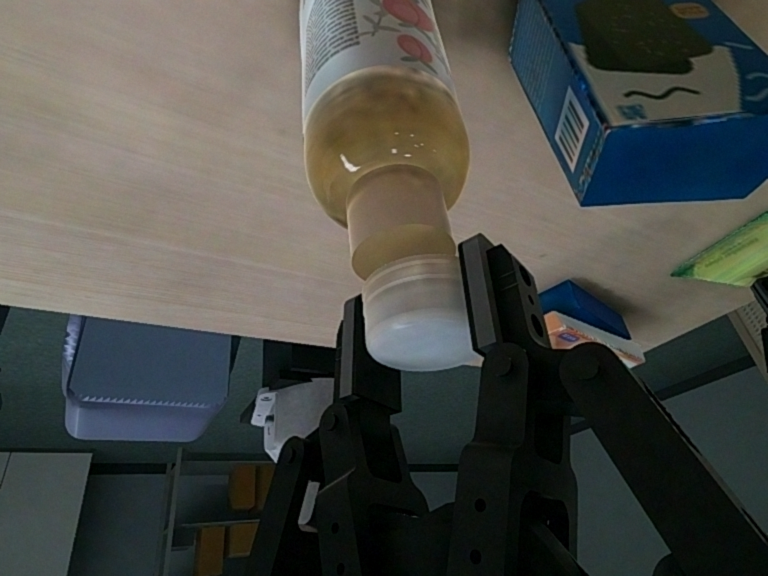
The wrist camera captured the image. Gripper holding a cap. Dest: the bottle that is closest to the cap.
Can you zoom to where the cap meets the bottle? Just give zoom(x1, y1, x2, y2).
zoom(300, 110, 560, 370)
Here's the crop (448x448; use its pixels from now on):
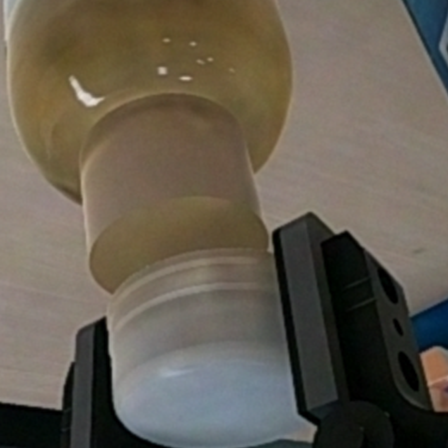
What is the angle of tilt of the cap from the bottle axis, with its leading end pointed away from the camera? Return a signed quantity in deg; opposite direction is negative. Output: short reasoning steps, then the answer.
Leading end at (214, 310)
20 mm back along its center line: (225, 407)
If it were straight, that would be at (233, 406)
The difference has a component of 0.0 px farther from the camera
At about 2.34 px/mm, that's 0.0 / 2.34 = 0.0 mm
Its rear end leans asin(0.0 / 20) = 0° that way
So: 0
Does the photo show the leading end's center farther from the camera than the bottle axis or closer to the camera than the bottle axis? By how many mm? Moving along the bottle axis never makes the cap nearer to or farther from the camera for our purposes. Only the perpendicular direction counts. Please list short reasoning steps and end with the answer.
Leading end at (214, 310), bottle at (179, 255)
Gap along the axis ≈ 11.5 mm
Pushed straight on, it lands at (205, 261)
Its miss has a component of 10.5 px farther from the camera
Scale that way ≈ 2.93 px/mm
Offset = 10.5 / 2.93 = 3.6 mm
So: farther, 3.6 mm
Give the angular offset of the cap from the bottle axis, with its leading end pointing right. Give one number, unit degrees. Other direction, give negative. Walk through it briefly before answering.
Leading end at (214, 310)
20 mm back along its center line: (225, 407)
If it were straight, that would be at (233, 406)
The difference has a component of 7.7 px left
At about 5.68 px/mm, that's 7.7 / 5.68 = 1.4 mm
Its rear end leans asin(1.4 / 20) = 4° that way, so its leading end points right
So: 4
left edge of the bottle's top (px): (90, 272)
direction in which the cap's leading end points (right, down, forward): [-0.05, -0.85, 0.53]
